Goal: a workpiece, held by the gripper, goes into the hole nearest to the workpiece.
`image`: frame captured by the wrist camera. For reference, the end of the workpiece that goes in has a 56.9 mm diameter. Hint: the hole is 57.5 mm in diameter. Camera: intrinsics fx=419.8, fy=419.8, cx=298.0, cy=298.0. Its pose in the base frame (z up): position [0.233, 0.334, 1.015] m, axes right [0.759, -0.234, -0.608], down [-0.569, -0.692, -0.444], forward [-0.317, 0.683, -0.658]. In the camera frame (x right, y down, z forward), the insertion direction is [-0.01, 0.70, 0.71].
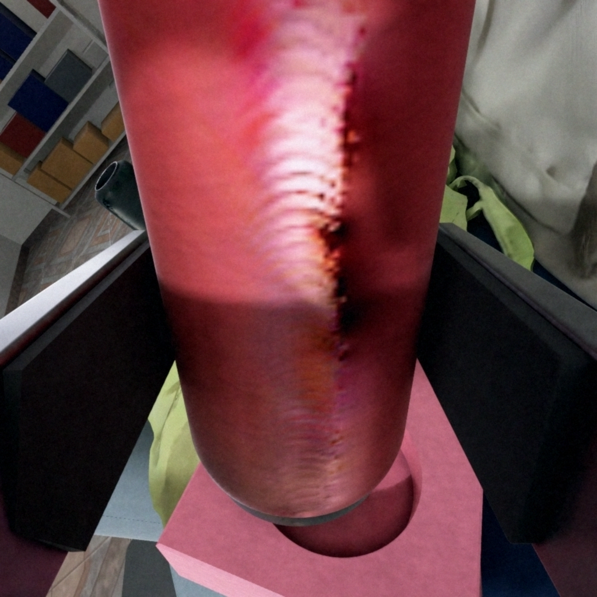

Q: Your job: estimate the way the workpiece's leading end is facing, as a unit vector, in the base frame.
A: [-0.63, -0.10, -0.77]
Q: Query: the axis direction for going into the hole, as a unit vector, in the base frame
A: [-0.64, 0.00, -0.77]
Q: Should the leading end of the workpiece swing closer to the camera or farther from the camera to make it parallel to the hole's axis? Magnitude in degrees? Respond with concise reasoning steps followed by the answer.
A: Leading end at [298, 434]
50 mm back along its center line: [295, 305]
If it were straight, that would be at [301, 321]
The difference has a component of 16.0 px farther from the camera
At about 3.47 px/mm, that's 16.0 / 3.47 = 4.6 mm
Its rear end leans asin(4.6 / 50) = 5° that way, so its leading end points closer to the camera
Final answer: 5° farther
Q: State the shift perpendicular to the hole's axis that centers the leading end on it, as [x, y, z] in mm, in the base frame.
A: [10.7, 0.0, -8.8]
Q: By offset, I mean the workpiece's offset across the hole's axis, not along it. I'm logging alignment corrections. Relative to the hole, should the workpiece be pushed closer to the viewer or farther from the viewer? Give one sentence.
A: It should be pushed farther from the viewer.
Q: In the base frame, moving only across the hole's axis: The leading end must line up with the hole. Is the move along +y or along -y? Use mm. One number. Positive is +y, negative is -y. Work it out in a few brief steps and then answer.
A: Move right ≈ 12.9 mm, along [0.72, -0.36, -0.59]
Move farther from the camera ≈ 5.0 mm, along [0.28, 0.93, -0.23]
y: 12.9 × -0.36 + 5.0 × 0.93 = 0.0 mm
Final answer: 0.0
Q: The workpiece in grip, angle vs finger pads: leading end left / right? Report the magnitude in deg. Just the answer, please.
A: 0°
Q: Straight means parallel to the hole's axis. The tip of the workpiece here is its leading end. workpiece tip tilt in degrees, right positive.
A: 2
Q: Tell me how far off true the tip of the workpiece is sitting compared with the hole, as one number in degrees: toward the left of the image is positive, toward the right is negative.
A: -2°
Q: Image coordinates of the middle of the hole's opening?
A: [336, 461]
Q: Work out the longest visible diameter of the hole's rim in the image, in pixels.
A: 175
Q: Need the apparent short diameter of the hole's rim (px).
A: 162
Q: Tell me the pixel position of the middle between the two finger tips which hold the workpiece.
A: [294, 291]
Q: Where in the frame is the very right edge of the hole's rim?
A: [422, 473]
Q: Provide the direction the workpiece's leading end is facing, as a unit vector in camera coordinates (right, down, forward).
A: [0.01, 0.77, 0.64]
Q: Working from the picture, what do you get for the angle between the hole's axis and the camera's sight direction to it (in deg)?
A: 24
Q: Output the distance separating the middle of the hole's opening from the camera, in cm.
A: 15.5 cm
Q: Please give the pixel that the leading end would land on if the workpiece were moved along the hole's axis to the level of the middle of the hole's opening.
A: [297, 470]
